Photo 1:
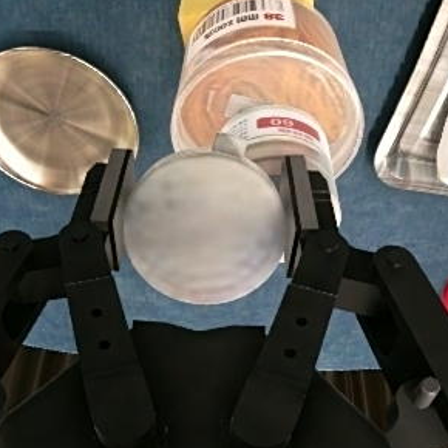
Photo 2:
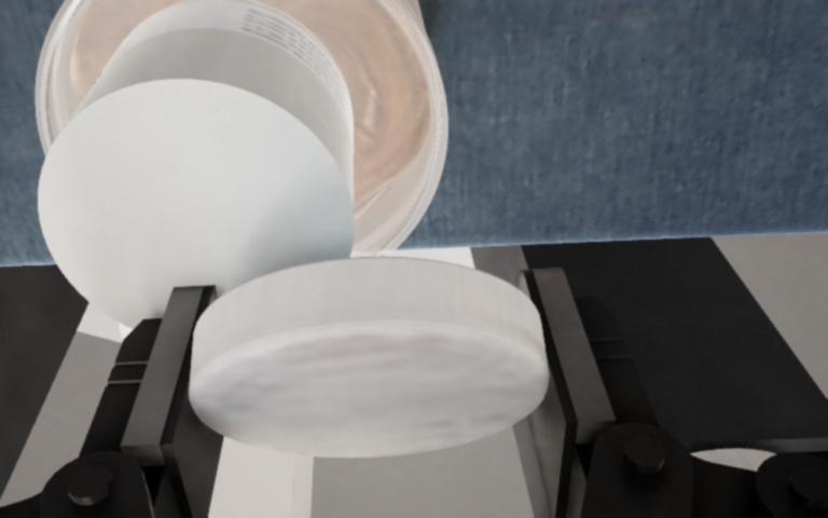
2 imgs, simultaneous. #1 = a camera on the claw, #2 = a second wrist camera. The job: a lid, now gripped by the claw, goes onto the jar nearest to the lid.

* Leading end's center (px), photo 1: x=205, y=222
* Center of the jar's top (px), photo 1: x=276, y=223
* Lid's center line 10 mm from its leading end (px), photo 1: x=204, y=233
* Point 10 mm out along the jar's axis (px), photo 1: x=277, y=243
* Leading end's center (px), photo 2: x=369, y=341
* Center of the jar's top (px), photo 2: x=199, y=226
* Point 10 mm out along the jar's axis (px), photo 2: x=189, y=261
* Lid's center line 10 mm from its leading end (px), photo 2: x=372, y=403
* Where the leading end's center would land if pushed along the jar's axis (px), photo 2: x=367, y=288
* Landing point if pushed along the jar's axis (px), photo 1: x=207, y=193
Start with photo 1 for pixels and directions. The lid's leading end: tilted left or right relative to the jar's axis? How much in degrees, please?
2° left
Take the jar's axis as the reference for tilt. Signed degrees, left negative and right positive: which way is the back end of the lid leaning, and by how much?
+2°
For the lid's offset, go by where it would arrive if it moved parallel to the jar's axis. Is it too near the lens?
Yes
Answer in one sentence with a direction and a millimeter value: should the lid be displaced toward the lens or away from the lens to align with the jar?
It should be displaced 15.3 mm away from the lens.
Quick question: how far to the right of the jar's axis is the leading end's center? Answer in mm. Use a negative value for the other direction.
-24.5
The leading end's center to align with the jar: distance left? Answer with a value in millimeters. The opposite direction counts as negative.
-24.5
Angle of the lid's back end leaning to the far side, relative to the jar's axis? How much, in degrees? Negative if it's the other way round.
-27
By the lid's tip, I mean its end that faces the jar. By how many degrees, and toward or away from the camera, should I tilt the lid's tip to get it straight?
27 degrees, toward the camera.
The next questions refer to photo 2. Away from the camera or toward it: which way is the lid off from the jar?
away
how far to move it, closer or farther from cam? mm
closer, 8.2 mm
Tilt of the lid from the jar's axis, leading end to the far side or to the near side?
Near side
